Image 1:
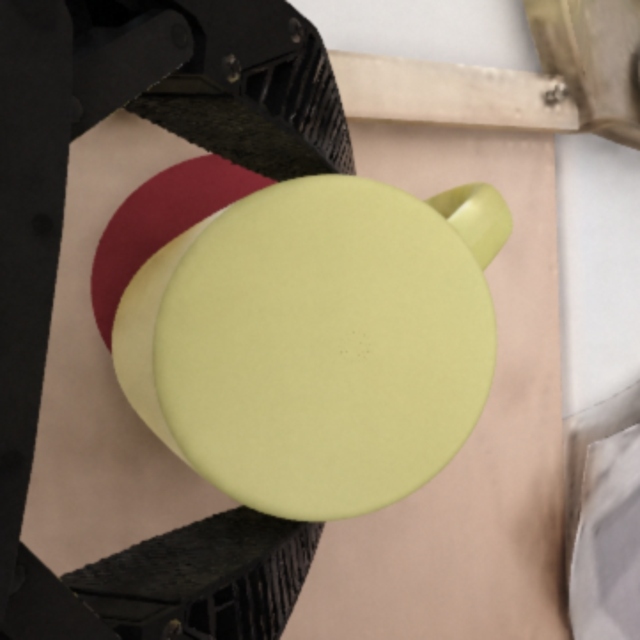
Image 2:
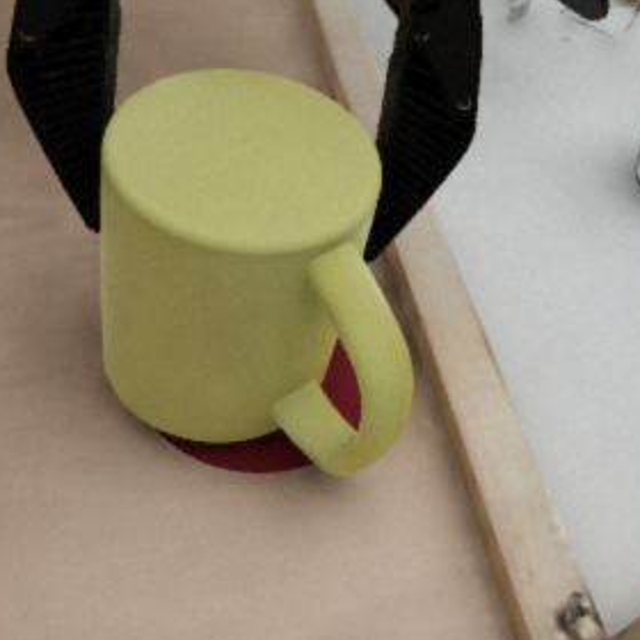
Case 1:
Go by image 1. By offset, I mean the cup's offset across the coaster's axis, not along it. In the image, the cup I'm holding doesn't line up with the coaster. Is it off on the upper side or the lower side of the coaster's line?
lower
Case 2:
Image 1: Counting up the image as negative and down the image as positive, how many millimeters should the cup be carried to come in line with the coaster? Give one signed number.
-16.6 mm
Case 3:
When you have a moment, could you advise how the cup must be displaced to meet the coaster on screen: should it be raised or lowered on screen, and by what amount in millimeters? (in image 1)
Raised, 16.6 mm
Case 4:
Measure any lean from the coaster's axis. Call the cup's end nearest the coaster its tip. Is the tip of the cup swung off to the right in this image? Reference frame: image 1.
No.
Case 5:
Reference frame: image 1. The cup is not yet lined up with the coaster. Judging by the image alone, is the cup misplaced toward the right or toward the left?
Toward the left
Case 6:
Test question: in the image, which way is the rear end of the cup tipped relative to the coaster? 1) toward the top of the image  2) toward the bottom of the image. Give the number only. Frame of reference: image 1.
1
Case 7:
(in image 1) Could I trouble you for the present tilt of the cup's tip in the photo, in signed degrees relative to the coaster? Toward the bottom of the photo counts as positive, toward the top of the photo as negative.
+6°
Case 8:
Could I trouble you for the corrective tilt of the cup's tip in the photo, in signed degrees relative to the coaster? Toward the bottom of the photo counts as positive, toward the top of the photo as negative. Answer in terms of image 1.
-6°
